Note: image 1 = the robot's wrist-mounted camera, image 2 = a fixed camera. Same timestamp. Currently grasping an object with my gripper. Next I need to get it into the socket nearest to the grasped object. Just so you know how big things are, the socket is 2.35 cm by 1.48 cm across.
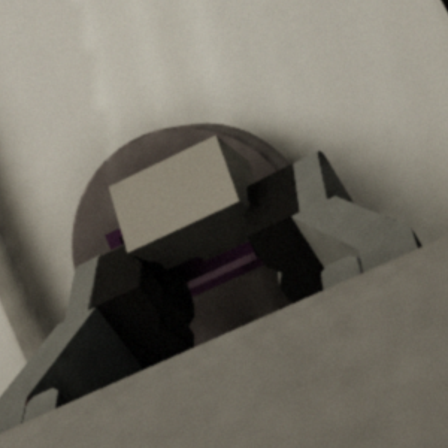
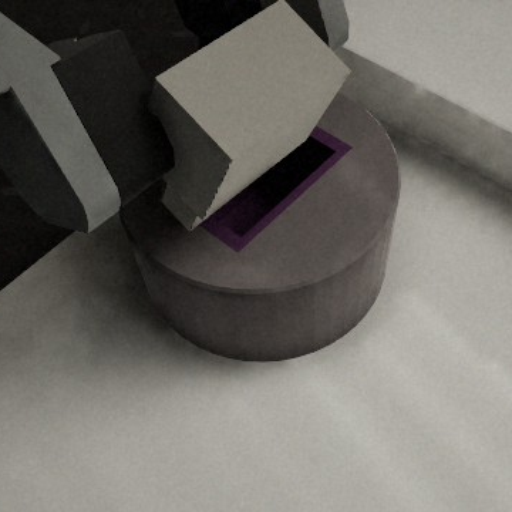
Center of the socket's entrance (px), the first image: (187, 247)
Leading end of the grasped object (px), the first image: (228, 227)
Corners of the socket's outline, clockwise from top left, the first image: (119, 237), (224, 188), (257, 258), (150, 307)
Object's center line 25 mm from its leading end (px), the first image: (173, 195)
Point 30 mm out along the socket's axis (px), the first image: (154, 274)
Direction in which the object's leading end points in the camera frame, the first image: [0.41, 0.37, 0.83]
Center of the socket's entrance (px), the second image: (257, 171)
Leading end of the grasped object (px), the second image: (210, 181)
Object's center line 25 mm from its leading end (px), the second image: (256, 78)
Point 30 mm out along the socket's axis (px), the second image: (241, 7)
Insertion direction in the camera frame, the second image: [0.04, 0.51, 0.86]
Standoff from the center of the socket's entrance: 7 mm
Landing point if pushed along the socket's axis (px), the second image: (216, 211)
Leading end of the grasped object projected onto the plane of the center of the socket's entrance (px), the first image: (233, 222)
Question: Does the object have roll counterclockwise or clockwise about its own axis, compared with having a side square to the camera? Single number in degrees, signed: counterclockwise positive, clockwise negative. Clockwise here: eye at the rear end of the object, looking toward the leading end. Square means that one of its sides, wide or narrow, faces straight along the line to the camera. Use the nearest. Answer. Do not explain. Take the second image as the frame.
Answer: -25
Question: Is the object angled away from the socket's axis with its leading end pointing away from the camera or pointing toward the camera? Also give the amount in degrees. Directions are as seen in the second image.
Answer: Away, 15°
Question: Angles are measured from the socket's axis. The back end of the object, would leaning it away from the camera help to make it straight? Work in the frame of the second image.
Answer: Yes
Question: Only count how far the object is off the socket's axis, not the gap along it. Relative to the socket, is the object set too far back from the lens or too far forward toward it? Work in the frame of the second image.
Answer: Too far forward toward the lens, 7 mm.
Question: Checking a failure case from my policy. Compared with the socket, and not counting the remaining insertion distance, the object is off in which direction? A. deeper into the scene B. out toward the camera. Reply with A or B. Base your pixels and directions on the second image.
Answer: B
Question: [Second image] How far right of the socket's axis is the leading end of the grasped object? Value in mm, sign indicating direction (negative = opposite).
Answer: -8
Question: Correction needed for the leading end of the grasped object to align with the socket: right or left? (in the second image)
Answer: Right
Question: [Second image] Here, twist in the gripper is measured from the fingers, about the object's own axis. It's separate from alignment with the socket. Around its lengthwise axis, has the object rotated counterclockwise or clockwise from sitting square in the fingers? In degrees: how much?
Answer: 0°
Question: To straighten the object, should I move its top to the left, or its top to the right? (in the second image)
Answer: Top to the left
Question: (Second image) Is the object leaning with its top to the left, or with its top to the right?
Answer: Top to the right
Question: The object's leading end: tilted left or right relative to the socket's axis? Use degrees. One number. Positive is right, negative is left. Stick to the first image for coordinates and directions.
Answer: 14
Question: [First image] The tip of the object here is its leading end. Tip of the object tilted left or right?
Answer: Right
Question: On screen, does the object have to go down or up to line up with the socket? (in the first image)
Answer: Down
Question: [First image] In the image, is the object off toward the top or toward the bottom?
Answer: Top
